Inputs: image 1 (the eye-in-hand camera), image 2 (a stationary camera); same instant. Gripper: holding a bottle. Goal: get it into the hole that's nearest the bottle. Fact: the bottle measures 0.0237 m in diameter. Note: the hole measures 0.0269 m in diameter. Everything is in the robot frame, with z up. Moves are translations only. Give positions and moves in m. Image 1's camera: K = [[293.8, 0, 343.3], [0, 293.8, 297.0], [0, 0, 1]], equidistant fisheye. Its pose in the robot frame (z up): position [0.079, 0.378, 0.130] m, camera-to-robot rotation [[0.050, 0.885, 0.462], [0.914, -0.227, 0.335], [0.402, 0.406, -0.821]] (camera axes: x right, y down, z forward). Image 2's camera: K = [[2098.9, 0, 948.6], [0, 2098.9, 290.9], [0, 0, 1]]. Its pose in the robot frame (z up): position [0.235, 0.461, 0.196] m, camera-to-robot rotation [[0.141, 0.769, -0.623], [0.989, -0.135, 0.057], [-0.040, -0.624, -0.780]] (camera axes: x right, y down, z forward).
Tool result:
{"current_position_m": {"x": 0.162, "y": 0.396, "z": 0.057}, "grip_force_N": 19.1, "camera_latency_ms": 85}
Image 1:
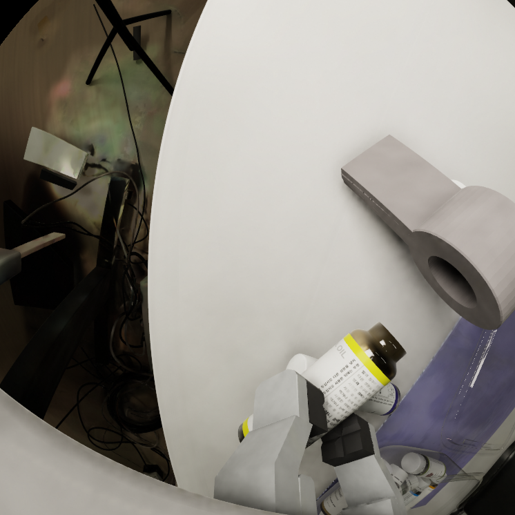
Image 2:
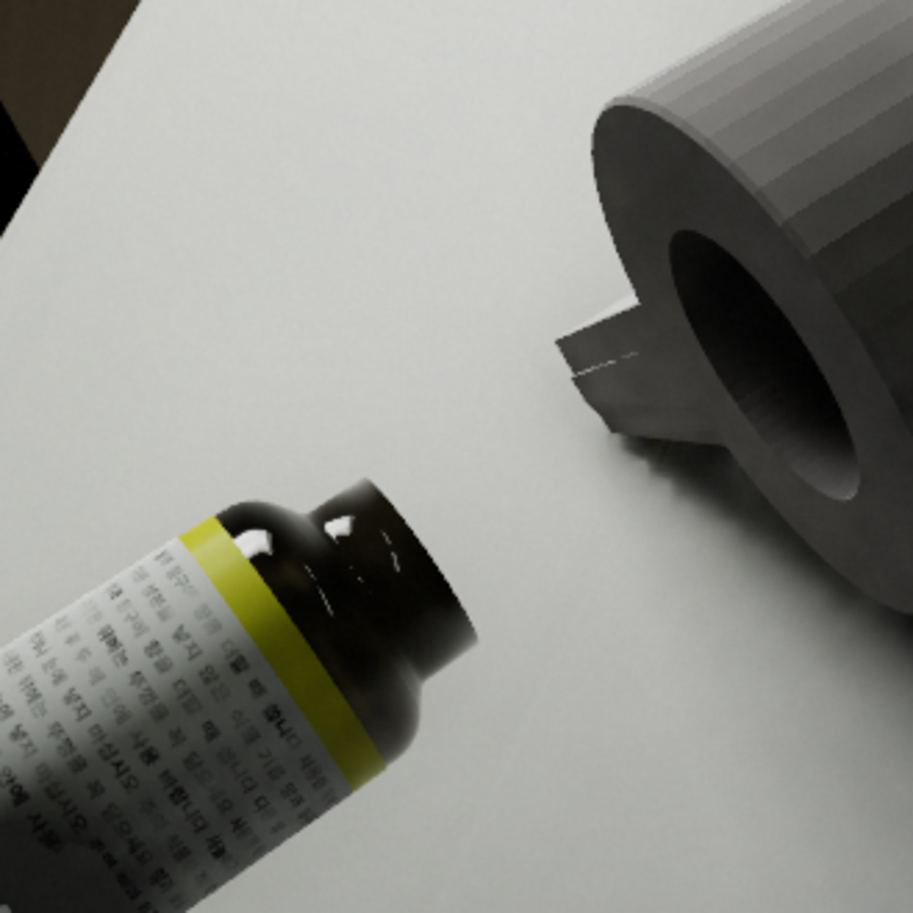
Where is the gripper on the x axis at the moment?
0.162

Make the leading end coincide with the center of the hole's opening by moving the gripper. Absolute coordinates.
{"x": 0.147, "y": 0.424, "z": 0.056}
